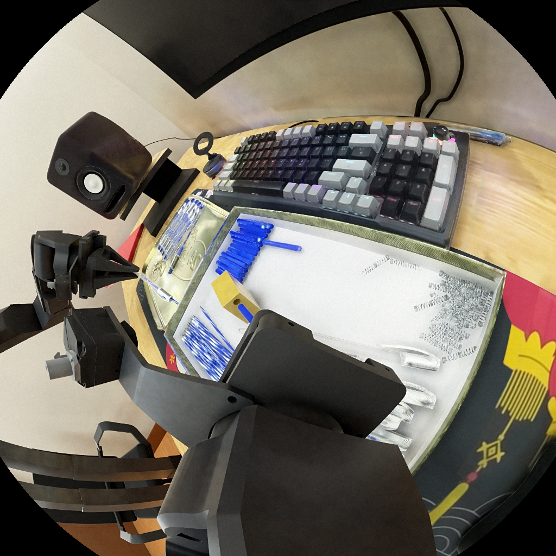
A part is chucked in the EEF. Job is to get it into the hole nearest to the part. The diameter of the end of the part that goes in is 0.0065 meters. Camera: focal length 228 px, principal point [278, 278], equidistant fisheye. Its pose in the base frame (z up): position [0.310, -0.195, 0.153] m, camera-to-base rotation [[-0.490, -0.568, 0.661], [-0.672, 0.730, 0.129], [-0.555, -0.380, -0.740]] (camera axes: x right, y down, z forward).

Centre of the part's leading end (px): [240, 306]
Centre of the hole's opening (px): [236, 301]
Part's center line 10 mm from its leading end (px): [245, 312]
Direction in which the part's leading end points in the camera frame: [-0.57, -0.45, 0.69]
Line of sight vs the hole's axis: 48°
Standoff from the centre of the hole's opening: 6 mm
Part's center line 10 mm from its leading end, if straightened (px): [245, 313]
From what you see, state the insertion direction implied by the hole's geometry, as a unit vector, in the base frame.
[1.00, 0.00, 0.00]
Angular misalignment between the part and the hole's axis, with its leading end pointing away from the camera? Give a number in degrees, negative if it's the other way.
+5
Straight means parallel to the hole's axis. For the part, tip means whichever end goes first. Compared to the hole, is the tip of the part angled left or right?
Left.
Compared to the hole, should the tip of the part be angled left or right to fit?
Right.
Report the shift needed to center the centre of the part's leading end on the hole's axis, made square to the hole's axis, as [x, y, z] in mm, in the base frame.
[0.0, 0.1, 1.6]
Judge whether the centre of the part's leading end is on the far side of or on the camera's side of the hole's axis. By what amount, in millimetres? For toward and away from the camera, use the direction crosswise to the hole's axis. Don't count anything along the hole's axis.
1 mm to the far side
